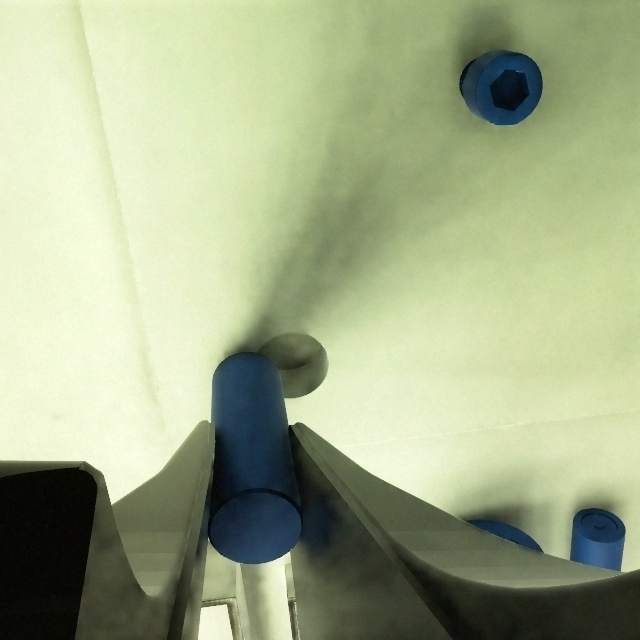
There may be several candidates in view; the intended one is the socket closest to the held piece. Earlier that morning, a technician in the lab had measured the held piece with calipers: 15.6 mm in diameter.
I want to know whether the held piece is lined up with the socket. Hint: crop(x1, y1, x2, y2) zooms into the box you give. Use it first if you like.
crop(110, 270, 420, 580)
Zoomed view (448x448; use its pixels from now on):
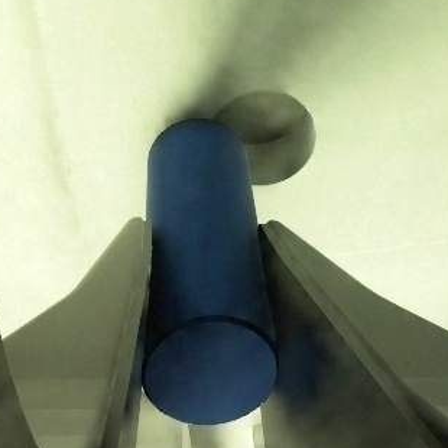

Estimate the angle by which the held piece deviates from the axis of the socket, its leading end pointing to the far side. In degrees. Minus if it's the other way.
1.1

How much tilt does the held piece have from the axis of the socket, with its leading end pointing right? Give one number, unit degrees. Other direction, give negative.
-1.2

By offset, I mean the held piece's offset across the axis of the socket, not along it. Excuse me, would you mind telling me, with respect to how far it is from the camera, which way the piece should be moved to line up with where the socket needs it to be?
Nearer the camera

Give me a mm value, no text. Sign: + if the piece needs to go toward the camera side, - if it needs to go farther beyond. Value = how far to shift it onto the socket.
2.0
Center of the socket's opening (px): x=262, y=138
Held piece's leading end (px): x=197, y=161
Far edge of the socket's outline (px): x=265, y=185
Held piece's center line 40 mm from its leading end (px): x=208, y=322
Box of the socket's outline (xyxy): [207, 90, 315, 185]
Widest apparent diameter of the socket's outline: 108 px
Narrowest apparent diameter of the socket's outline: 94 px
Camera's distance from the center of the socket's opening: 15.5 cm
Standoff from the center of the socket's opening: 1.7 mm
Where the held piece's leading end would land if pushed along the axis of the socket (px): x=197, y=155
